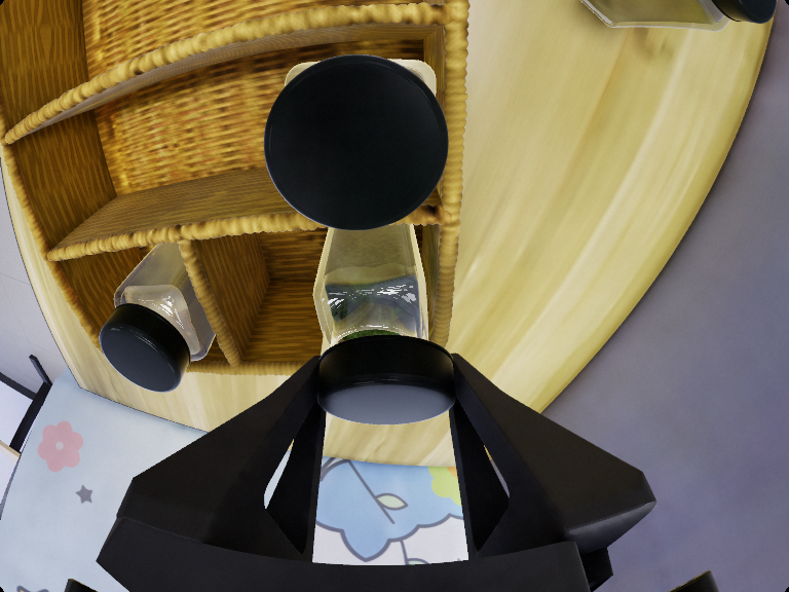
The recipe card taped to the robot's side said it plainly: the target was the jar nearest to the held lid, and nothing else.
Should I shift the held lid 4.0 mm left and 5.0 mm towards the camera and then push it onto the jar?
Not yet. That move goes the wrong way. Swing the held lid's back end 15° towards the camera, pivoting on its leading end. Move the held lid 4.0 mm left and 5.0 mm away from the camera. Then slide it straight on.
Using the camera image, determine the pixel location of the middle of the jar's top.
(374,364)
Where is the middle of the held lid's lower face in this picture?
(386,368)
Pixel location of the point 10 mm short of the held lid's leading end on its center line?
(386,397)
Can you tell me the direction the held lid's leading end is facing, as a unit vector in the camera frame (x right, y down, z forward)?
[-0.02, -0.79, 0.61]
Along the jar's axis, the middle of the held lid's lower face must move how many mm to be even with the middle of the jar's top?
5.9 mm
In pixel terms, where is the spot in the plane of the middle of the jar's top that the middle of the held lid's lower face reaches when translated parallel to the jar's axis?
(385,354)
